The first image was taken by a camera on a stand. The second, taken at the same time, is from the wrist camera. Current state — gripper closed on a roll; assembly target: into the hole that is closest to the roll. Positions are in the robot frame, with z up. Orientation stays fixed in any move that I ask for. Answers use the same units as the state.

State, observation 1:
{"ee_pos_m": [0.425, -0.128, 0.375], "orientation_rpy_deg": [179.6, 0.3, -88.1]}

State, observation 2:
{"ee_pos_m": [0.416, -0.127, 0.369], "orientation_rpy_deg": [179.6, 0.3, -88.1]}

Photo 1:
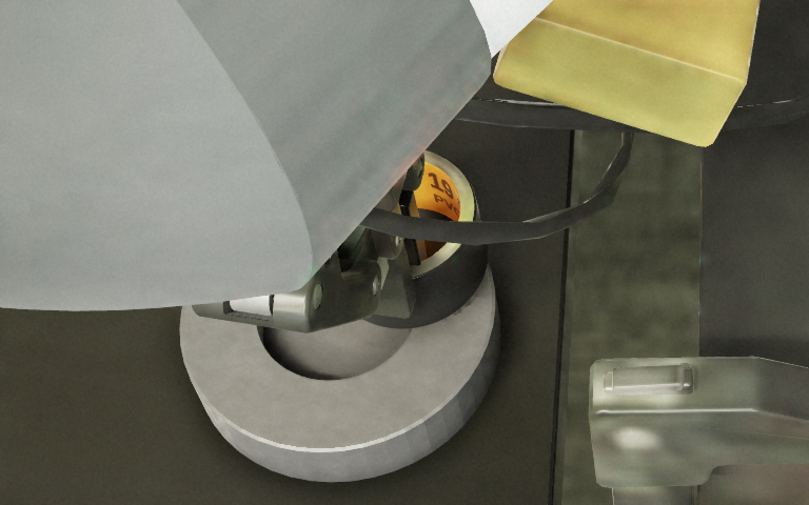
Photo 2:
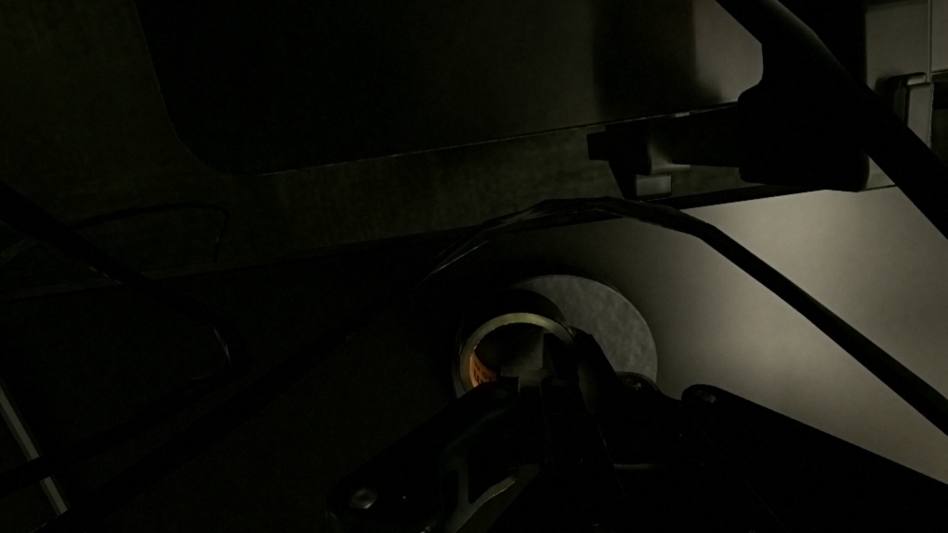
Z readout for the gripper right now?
0.369 m
